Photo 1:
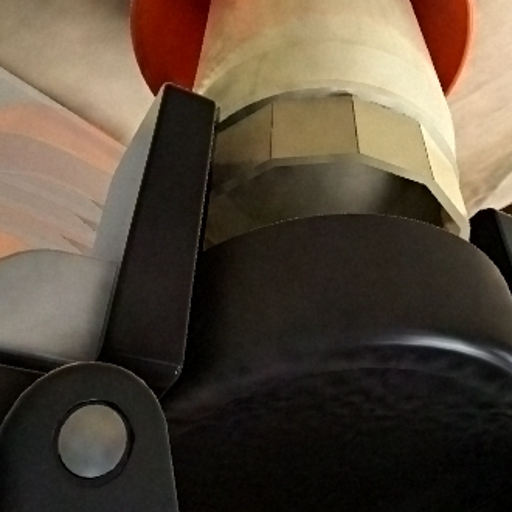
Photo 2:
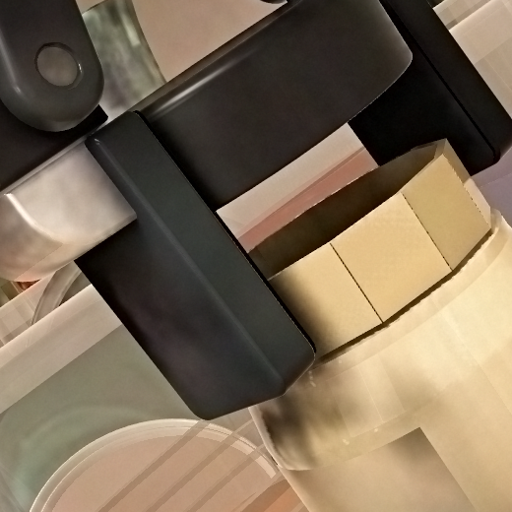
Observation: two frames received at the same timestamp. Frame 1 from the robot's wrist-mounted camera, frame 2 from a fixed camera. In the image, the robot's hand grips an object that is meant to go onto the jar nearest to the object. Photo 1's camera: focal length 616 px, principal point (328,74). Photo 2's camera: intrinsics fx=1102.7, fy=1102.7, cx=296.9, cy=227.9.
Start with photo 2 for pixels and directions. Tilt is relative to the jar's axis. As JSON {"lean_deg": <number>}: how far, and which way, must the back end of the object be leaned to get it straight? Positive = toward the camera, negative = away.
{"lean_deg": -3}

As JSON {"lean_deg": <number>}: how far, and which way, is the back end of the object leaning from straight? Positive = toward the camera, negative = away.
{"lean_deg": 3}

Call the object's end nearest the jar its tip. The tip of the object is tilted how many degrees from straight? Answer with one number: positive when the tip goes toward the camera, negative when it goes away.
-3°
